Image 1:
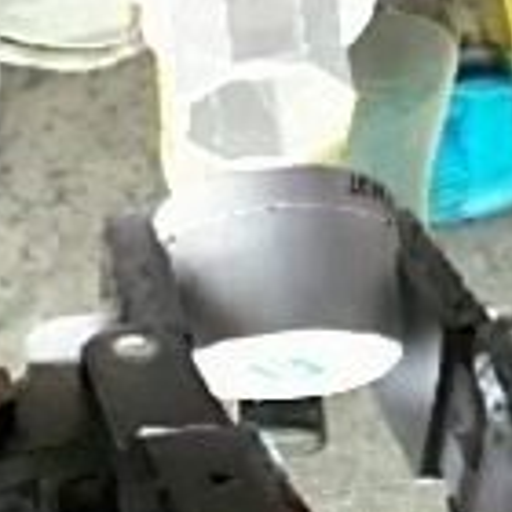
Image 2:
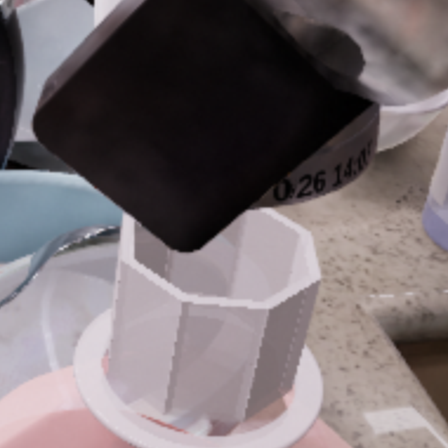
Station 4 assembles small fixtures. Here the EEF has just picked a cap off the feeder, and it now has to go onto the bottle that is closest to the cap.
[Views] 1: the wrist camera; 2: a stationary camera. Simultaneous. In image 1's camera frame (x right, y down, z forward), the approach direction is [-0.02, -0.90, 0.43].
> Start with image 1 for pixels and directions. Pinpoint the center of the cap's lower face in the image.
(272, 212)
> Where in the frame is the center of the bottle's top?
(260, 119)
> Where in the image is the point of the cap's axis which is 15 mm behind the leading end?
(282, 318)
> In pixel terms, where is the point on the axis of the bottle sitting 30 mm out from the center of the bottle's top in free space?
(283, 311)
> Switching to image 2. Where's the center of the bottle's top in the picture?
(220, 245)
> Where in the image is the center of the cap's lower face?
(237, 136)
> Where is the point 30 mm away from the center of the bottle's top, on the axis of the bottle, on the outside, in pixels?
(265, 9)
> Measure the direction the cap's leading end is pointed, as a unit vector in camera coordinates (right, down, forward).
[0.02, 0.80, 0.60]
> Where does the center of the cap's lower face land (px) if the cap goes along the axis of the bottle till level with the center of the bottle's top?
(216, 245)
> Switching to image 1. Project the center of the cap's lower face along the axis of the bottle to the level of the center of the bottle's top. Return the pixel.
(261, 120)
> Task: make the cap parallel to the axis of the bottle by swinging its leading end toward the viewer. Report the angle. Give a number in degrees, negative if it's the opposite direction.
-8
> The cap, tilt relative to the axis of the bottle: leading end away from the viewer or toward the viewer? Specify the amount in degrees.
toward, 8°
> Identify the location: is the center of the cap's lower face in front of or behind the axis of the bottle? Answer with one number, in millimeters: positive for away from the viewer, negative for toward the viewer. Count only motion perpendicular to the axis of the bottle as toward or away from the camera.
0.4
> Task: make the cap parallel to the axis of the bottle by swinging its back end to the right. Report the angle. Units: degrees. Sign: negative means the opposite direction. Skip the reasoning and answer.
1
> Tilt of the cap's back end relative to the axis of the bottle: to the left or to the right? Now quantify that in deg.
left, 1°
